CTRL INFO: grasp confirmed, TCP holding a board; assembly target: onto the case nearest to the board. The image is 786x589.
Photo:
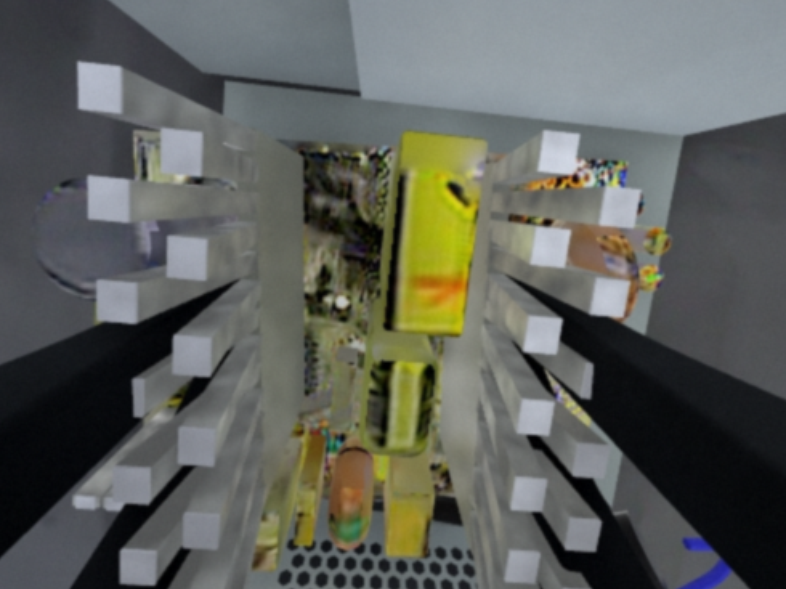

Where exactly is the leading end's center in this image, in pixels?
[375, 333]
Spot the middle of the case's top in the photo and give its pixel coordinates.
[434, 330]
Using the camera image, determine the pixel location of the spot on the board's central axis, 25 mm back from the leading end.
[375, 378]
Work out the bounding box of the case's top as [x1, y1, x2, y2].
[202, 79, 685, 537]
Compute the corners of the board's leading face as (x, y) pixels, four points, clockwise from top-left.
[138, 131], [623, 162], [574, 502], [149, 489]
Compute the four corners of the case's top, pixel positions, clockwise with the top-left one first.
[223, 79], [685, 134], [606, 537], [202, 512]
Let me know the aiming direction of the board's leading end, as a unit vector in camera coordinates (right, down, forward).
[-0.02, -0.12, 0.99]
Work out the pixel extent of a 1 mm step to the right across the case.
3.1
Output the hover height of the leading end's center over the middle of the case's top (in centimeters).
0.5
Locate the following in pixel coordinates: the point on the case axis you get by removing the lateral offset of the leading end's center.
[437, 337]
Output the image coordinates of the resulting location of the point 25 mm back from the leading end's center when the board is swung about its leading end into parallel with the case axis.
[375, 377]
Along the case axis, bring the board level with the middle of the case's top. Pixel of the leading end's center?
[375, 326]
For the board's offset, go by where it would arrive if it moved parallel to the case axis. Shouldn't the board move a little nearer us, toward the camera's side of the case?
No
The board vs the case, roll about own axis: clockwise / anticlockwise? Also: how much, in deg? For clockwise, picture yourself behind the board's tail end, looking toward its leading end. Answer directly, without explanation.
3° anticlockwise
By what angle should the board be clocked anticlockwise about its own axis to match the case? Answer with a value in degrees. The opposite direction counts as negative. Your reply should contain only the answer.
-3
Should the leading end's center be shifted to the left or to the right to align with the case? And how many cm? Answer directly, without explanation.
1.8 cm right
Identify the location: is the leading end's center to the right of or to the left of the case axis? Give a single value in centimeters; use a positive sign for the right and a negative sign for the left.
-1.8
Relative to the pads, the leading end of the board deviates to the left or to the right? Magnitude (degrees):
0°
